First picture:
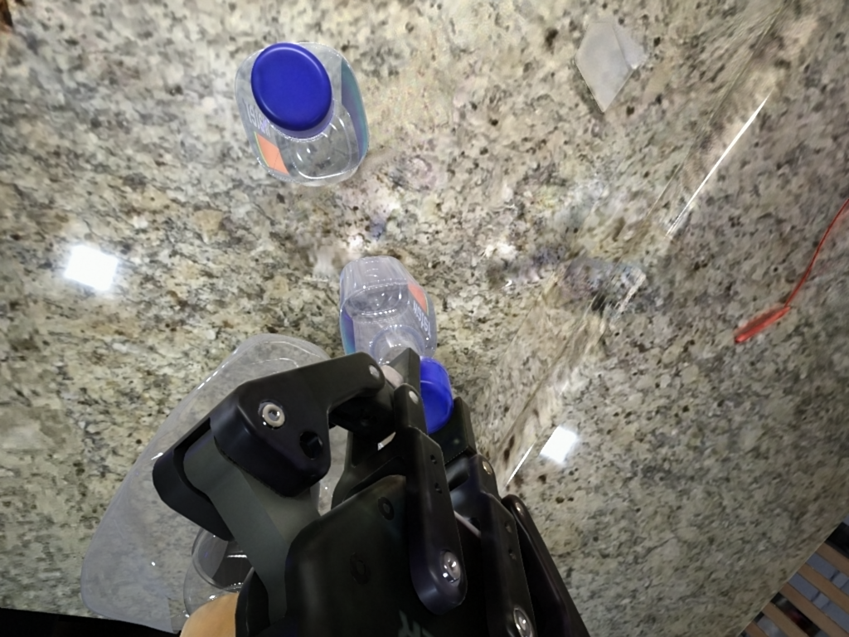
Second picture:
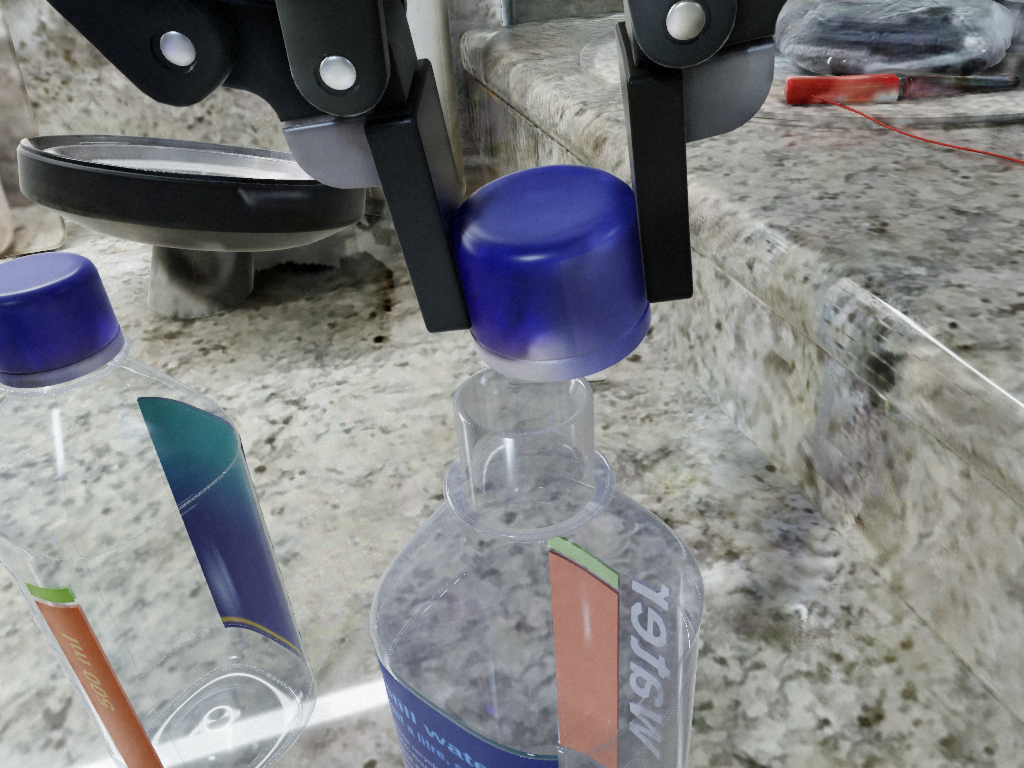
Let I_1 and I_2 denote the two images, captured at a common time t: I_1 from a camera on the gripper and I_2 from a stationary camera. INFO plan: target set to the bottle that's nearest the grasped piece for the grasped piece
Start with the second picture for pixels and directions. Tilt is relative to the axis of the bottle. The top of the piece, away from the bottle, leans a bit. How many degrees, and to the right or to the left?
6.3° to the left
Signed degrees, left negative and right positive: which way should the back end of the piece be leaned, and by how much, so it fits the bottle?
+6.3°
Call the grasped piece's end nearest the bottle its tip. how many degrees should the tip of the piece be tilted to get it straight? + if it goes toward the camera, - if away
+7.8°
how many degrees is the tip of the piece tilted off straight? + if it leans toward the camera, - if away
-7.8°
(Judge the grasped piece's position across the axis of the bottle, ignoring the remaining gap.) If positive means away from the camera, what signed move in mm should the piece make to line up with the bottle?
-2 mm
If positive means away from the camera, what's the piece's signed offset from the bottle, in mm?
+2 mm
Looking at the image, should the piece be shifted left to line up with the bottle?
Yes
